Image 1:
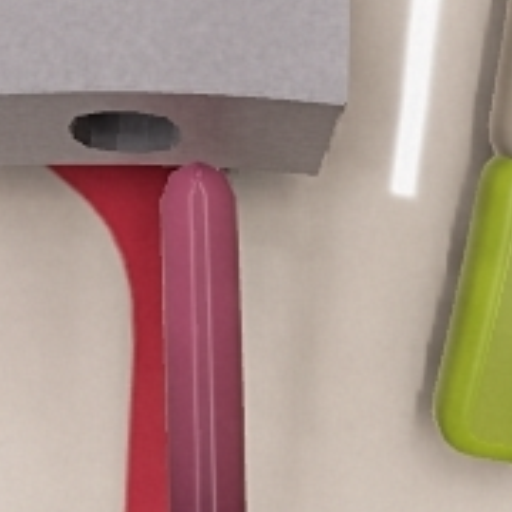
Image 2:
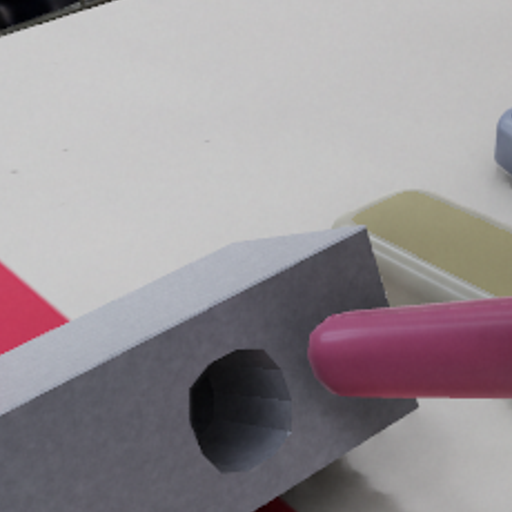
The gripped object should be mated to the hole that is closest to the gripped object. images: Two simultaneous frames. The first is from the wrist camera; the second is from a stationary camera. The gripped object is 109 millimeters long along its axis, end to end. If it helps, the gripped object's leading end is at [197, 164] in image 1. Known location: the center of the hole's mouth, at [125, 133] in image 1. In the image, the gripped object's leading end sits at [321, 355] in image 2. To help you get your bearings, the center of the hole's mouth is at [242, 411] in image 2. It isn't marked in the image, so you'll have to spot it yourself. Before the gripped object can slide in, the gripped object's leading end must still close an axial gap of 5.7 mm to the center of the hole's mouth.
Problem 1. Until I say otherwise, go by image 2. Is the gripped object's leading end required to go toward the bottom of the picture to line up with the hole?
yes
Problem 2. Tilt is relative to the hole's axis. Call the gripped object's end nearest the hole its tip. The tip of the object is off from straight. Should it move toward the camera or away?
away
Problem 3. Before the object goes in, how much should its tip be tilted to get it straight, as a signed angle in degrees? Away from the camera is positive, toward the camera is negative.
+4.0°
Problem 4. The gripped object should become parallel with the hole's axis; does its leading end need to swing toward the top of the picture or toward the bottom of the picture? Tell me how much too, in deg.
up, 3.7°
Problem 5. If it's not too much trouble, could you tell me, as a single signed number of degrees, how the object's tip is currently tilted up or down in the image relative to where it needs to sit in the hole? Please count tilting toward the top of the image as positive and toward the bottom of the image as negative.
-3.7°
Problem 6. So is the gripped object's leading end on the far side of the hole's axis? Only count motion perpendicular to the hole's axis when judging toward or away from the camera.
yes
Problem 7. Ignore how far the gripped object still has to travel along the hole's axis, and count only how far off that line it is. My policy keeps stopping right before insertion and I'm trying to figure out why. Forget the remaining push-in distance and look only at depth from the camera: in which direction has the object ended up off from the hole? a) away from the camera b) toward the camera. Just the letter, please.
a
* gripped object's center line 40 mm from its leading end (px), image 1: [206, 461]
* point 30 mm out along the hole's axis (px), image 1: [109, 339]
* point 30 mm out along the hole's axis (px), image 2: [404, 434]
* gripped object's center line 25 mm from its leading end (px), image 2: [484, 348]
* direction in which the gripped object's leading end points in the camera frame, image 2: [-0.54, -0.07, 0.84]
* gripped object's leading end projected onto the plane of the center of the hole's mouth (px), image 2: [294, 354]
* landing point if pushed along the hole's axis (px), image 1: [200, 126]
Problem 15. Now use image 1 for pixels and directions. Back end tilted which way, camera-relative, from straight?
Toward the camera.
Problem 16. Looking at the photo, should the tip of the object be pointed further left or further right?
It should be pointed further right.
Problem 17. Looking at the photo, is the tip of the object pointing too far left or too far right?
It's pointing too far left.
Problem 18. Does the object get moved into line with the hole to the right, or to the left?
left
